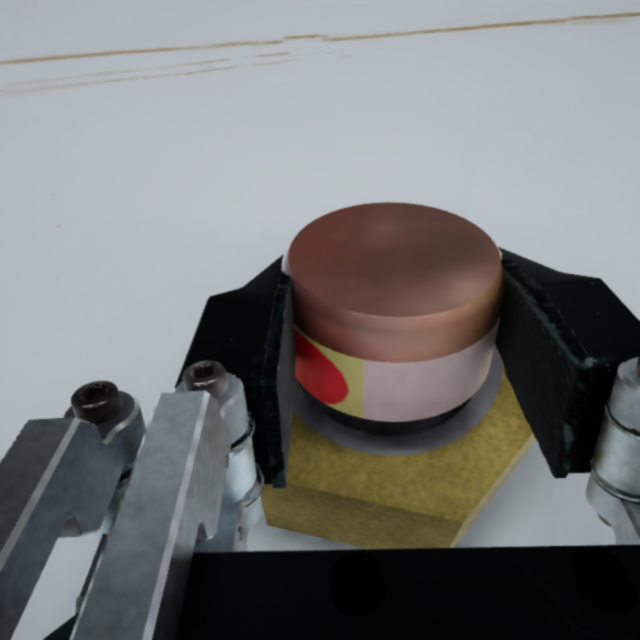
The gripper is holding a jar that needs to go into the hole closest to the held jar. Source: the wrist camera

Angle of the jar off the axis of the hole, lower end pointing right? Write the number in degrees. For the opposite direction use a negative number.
3
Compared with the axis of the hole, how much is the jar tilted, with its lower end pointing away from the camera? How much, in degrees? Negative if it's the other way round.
-12
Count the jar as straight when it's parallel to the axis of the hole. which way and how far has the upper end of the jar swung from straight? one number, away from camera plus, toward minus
+12°
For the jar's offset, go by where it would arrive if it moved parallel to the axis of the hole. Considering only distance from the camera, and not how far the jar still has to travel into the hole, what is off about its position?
It is too close to the camera
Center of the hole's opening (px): [385, 348]
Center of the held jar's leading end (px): [387, 350]
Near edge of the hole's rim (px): [374, 434]
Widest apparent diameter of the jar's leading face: 197 px
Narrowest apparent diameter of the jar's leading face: 132 px
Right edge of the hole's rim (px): [482, 361]
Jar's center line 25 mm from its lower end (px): [392, 258]
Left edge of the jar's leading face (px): [292, 341]
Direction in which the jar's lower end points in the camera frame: [0.03, 0.78, 0.63]
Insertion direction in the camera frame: [0.02, 0.62, 0.79]
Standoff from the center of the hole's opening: 7.5 mm
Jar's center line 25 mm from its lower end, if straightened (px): [396, 276]
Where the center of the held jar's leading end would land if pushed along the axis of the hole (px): [384, 368]
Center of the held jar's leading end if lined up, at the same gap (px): [387, 330]
